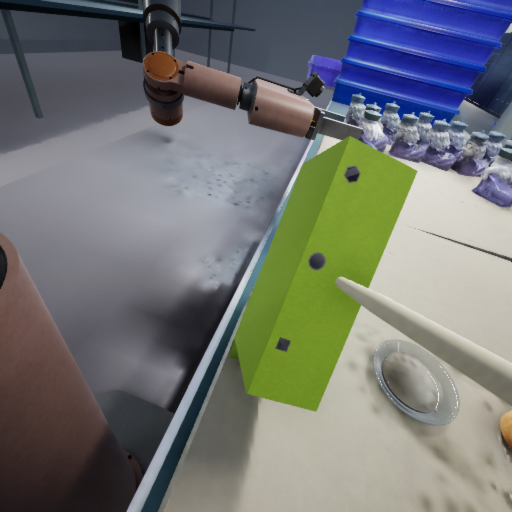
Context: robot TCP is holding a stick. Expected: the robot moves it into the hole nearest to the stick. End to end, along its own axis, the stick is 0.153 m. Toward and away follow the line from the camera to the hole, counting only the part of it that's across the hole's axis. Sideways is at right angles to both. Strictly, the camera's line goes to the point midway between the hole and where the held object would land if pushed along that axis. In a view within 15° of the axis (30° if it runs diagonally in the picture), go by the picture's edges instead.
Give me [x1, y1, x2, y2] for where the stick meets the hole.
[300, 190, 430, 320]
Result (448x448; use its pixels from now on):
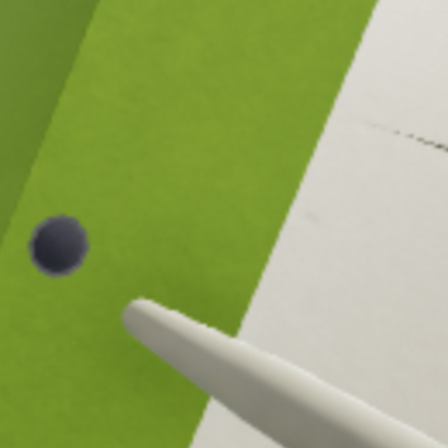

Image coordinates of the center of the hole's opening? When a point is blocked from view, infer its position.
x=58, y=246

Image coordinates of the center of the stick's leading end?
x=137, y=315

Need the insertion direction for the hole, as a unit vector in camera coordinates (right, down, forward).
[-0.17, -0.13, 0.98]

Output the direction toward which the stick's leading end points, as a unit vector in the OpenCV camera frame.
[-0.18, -0.19, 0.97]

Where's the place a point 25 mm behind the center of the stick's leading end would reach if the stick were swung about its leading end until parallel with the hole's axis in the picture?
x=334, y=409

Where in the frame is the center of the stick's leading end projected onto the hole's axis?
x=138, y=277

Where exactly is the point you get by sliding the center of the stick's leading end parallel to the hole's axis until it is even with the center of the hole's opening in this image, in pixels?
x=58, y=277

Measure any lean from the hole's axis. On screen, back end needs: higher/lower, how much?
Higher, 3°

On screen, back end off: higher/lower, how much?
Lower, 3°

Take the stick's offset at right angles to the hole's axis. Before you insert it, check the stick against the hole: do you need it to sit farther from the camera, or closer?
Closer

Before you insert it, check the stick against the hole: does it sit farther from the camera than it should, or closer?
Farther

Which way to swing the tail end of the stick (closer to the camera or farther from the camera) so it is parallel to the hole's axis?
closer
